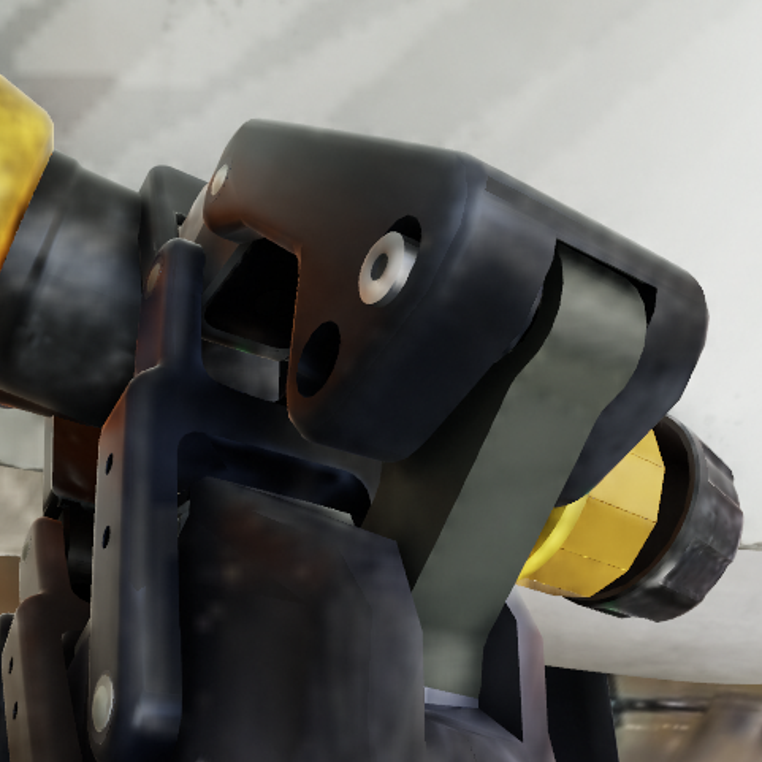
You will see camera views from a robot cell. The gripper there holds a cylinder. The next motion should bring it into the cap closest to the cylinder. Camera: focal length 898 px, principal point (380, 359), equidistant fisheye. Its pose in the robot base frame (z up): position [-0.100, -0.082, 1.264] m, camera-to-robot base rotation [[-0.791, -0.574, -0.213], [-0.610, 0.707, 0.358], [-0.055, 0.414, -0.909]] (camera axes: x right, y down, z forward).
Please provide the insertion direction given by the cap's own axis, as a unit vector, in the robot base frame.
[-0.98, 0.00, -0.21]
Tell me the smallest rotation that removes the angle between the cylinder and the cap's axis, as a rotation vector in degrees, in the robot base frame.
[1, 4, -6]
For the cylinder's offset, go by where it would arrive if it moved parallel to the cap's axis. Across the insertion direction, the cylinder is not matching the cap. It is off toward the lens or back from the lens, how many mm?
Toward the lens, 8.4 mm.
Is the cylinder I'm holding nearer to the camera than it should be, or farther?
It's nearer than it should be.
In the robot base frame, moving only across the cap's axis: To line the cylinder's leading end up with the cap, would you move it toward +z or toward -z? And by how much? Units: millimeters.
8.5 mm -z
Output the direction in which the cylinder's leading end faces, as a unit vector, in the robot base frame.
[-0.96, -0.11, -0.27]
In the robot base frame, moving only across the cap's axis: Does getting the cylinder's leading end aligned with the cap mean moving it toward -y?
no
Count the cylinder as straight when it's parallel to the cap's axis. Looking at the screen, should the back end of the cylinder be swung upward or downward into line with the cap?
upward
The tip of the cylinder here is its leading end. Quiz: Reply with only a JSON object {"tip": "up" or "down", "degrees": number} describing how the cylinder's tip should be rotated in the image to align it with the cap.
{"tip": "down", "degrees": 7}
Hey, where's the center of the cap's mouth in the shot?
(612, 503)
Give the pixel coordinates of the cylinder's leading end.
(589, 501)
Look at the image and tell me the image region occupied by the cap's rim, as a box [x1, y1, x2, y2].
[544, 417, 688, 594]
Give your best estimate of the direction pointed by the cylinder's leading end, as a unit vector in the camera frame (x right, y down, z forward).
[0.84, 0.36, 0.41]
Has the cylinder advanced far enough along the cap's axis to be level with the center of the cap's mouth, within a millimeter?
no
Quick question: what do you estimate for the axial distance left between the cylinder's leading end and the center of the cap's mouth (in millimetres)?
13.6
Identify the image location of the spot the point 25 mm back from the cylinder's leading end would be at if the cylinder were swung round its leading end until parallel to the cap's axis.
(512, 456)
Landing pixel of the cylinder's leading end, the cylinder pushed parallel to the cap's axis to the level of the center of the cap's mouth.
(626, 523)
